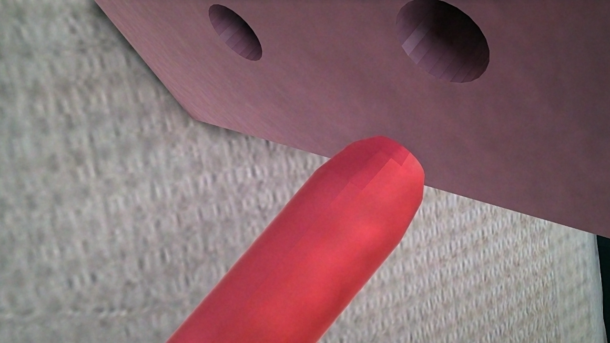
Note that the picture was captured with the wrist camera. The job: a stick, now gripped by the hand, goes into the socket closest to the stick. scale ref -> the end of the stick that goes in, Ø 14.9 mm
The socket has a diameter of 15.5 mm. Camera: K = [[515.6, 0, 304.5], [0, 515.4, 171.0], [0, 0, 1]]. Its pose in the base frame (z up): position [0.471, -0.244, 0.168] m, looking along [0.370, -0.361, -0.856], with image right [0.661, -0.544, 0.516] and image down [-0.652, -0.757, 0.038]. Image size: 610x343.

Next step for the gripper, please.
Tilt the stick's back end 4 degrees right and 3 degrees towards the camera, pivoting on its leading end. Move the stick 5.3 mm left and 2.4 mm towards the camera. Then guide it straight in.
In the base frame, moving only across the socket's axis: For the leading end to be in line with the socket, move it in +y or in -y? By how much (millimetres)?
+y, 5.8 mm
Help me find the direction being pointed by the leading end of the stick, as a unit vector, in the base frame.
[0.99, 0.08, 0.08]
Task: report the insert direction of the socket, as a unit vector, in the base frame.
[0.99, 0.11, 0.00]
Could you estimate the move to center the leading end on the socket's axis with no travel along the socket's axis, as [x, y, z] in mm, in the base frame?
[-0.6, 5.8, -0.7]
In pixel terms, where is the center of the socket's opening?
(440, 43)
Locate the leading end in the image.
(397, 158)
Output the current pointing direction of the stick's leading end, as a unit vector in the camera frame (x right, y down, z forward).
[0.66, -0.70, 0.27]
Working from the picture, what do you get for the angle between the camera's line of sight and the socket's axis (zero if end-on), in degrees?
51 degrees
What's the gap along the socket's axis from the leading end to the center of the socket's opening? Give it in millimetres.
18.3 mm
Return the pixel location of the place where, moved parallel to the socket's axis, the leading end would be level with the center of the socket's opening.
(462, 72)
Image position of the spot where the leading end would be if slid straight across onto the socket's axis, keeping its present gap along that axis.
(371, 129)
